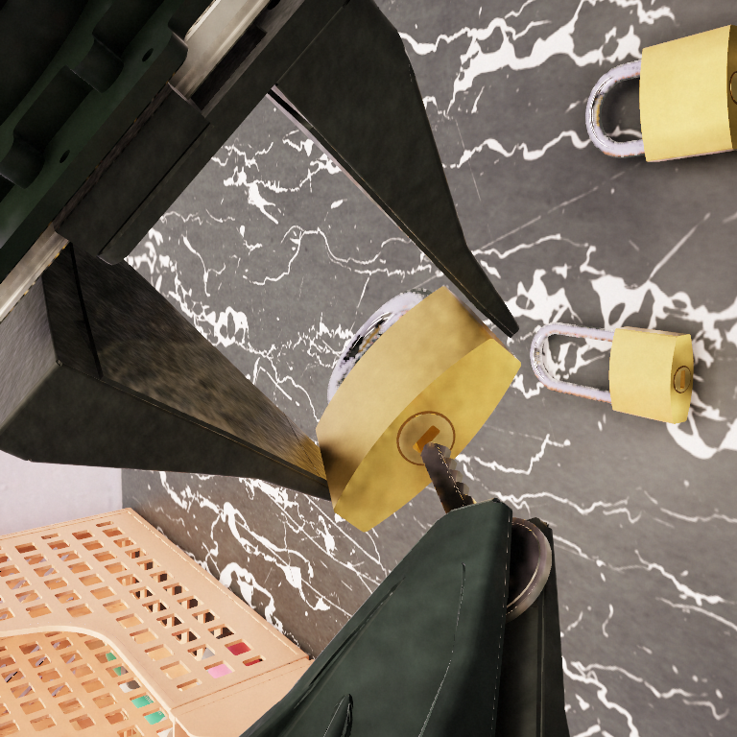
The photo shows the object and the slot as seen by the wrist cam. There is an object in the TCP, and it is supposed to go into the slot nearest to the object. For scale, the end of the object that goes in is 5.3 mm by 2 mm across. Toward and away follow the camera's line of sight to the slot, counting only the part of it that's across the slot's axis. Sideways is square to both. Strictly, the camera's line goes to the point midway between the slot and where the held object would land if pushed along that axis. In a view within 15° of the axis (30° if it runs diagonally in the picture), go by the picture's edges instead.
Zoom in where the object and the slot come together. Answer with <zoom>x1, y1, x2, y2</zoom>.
<zoom>320, 380, 500, 560</zoom>
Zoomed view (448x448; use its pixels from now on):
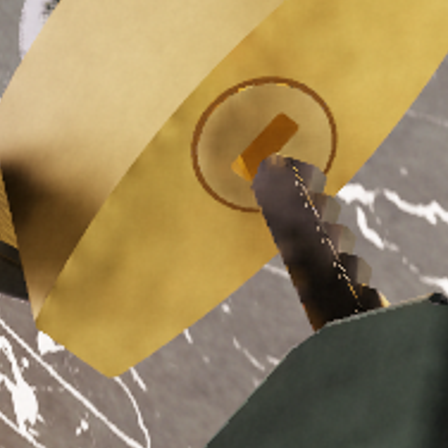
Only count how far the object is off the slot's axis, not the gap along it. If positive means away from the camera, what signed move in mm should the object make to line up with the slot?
+4.3 mm
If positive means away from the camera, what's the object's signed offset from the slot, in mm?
-4.3 mm
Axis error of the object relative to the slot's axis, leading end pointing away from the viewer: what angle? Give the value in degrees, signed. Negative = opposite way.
-11
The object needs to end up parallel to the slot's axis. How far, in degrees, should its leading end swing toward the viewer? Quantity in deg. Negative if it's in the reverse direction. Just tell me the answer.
-11
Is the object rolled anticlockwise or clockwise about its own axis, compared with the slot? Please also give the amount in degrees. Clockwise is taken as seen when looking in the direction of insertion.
clockwise, 10°
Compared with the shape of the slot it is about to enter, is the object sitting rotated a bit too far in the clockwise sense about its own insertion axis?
Yes
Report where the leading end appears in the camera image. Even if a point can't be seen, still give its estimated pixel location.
x=270, y=164
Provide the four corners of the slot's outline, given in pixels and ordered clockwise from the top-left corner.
x=280, y=109, x=301, y=126, x=250, y=183, x=228, y=167
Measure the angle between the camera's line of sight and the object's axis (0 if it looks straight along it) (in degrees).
40°
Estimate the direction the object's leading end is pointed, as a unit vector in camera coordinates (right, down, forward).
[-0.22, -0.51, 0.84]
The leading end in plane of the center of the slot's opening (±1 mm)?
no
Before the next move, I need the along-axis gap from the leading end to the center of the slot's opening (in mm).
10.8 mm
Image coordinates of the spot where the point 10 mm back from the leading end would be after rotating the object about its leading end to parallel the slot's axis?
x=303, y=226
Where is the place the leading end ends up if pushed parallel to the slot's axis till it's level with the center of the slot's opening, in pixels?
x=239, y=105
